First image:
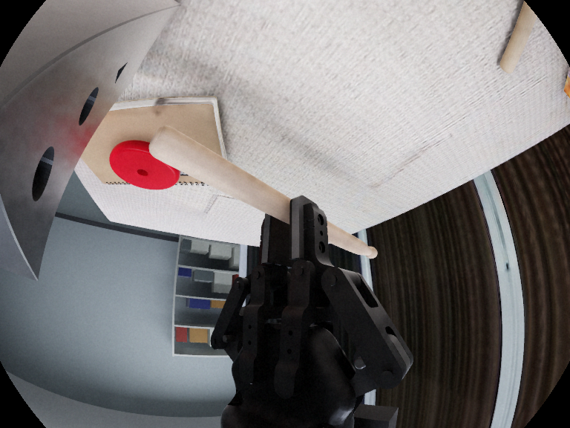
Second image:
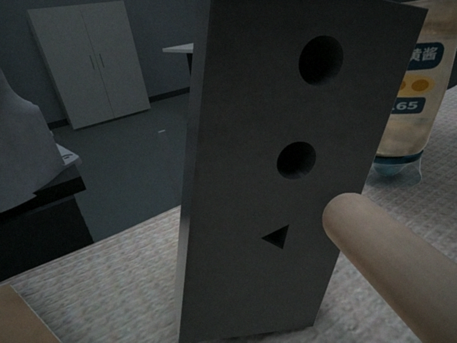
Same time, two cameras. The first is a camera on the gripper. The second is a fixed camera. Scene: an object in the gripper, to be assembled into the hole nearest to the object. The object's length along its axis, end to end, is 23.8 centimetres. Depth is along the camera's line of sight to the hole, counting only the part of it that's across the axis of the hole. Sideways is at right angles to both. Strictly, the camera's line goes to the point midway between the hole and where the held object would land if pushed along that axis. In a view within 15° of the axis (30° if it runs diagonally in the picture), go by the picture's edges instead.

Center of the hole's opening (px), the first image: (88, 106)
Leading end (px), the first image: (153, 136)
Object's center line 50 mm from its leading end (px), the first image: (241, 183)
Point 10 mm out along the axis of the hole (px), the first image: (108, 115)
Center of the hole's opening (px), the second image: (296, 161)
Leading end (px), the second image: (339, 210)
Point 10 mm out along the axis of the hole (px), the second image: (308, 172)
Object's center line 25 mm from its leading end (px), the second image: (405, 268)
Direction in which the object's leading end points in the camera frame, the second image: [-0.23, -0.38, 0.89]
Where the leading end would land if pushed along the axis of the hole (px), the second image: (292, 164)
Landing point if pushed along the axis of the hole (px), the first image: (89, 107)
